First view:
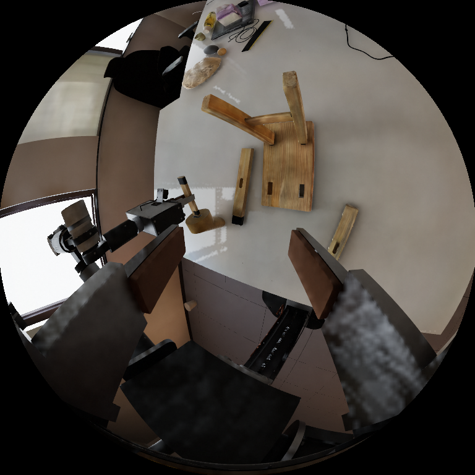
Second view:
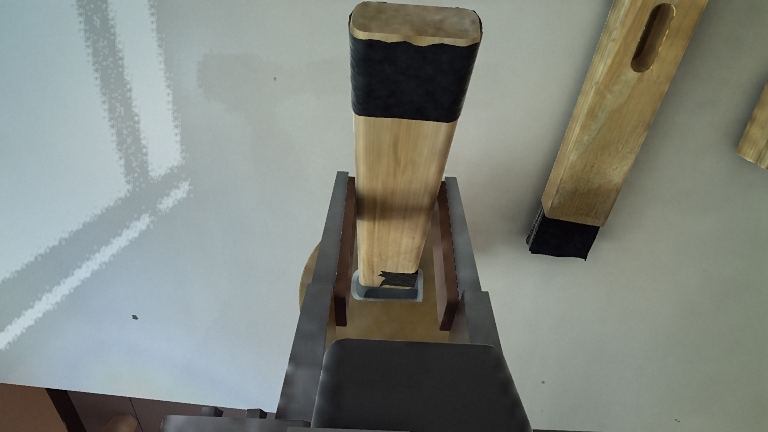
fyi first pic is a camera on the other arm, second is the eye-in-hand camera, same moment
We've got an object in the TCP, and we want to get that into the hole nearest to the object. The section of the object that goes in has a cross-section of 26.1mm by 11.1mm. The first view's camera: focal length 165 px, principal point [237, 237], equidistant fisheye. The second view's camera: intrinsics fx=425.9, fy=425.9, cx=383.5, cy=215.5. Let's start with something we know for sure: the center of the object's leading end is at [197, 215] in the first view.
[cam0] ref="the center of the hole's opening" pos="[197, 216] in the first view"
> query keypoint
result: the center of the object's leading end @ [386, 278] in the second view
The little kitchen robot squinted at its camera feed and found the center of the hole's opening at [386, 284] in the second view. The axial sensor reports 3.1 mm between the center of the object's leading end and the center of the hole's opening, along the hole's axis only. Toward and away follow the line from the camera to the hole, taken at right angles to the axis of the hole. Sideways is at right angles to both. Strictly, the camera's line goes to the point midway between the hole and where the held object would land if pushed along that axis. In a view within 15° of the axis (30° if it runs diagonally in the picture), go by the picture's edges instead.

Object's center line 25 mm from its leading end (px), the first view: [194, 208]
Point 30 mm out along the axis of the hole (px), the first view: [193, 208]
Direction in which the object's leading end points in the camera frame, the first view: [0.20, 0.70, 0.69]
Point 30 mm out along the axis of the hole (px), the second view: [380, 256]
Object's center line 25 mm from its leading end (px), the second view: [388, 256]
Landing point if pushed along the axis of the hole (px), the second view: [386, 281]
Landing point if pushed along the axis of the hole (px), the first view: [197, 215]
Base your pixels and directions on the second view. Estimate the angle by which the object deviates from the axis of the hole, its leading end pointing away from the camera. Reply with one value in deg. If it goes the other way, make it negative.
+4
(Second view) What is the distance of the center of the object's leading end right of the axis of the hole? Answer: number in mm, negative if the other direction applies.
+0.4
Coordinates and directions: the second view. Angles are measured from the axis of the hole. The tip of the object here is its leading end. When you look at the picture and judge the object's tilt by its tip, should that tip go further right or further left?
The tip should go further right.
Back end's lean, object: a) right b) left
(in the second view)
a
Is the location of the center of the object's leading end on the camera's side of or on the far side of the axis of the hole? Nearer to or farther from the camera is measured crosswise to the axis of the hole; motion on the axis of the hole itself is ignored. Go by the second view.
Far side
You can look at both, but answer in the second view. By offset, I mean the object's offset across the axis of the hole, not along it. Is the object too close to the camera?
No.
